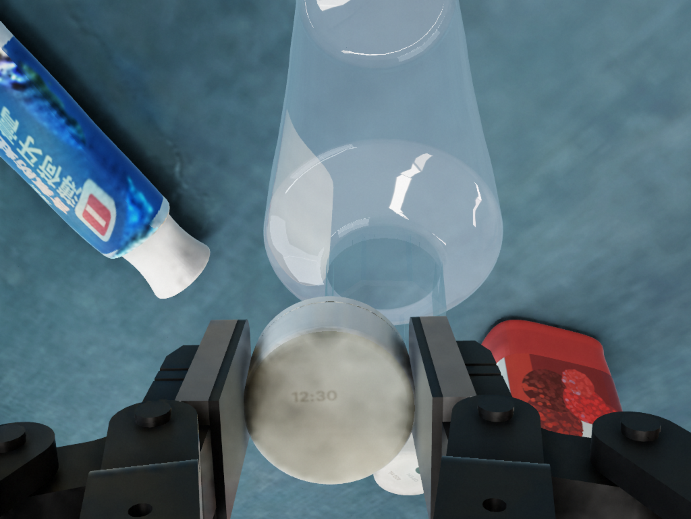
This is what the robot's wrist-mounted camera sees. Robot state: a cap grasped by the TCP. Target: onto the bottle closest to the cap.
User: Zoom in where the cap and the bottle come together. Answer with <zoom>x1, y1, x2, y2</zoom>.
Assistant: <zoom>190, 150, 520, 480</zoom>
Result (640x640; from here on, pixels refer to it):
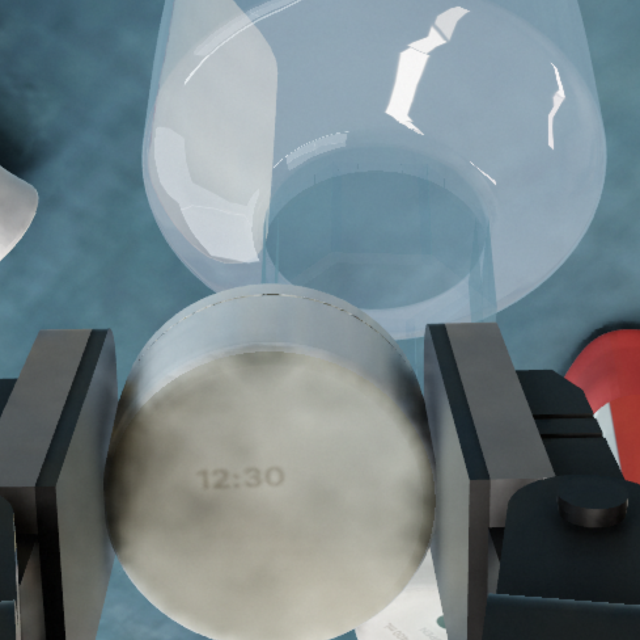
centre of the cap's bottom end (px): (272,426)
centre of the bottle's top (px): (376,339)
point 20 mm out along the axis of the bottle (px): (378,488)
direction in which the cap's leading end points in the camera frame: [0.00, -0.30, 0.95]
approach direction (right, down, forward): [0.03, -0.65, 0.76]
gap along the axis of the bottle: 9 mm
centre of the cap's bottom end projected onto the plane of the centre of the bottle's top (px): (275,361)
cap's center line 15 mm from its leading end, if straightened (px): (266,544)
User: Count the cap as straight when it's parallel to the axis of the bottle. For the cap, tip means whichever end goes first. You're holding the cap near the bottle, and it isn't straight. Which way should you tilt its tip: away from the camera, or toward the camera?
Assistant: toward
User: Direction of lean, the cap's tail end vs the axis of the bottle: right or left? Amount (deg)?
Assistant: right, 1.3°
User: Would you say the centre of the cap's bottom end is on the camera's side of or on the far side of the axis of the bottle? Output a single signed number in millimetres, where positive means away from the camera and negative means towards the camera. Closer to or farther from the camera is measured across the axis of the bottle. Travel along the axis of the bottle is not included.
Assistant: 4
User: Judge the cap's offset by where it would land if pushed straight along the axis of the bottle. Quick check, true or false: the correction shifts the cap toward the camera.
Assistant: True
